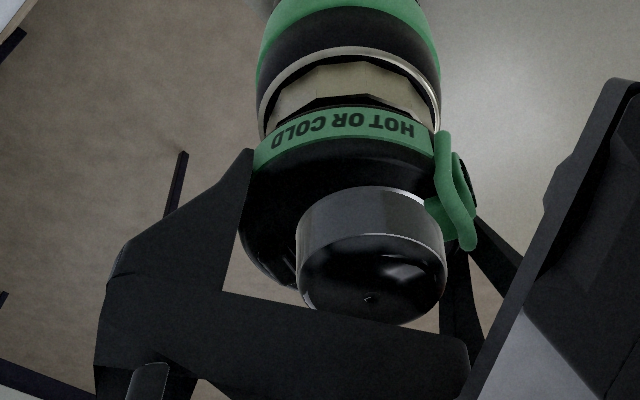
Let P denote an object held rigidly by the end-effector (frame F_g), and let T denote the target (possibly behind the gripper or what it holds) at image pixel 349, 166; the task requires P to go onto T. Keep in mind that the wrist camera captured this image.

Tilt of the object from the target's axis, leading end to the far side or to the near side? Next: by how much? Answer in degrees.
0°
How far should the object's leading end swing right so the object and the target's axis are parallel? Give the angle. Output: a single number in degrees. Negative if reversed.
0
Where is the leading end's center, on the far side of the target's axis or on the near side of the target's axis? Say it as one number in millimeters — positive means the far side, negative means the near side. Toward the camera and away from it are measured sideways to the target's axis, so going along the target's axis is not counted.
-3.8
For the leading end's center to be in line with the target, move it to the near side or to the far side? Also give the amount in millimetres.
3.8 mm to the far side
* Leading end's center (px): (349, 188)
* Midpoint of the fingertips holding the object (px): (353, 190)
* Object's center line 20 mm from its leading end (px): (350, 230)
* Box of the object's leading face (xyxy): [246, 102, 453, 253]
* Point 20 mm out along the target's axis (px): (351, 204)
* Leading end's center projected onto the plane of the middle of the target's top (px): (348, 159)
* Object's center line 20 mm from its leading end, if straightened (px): (350, 231)
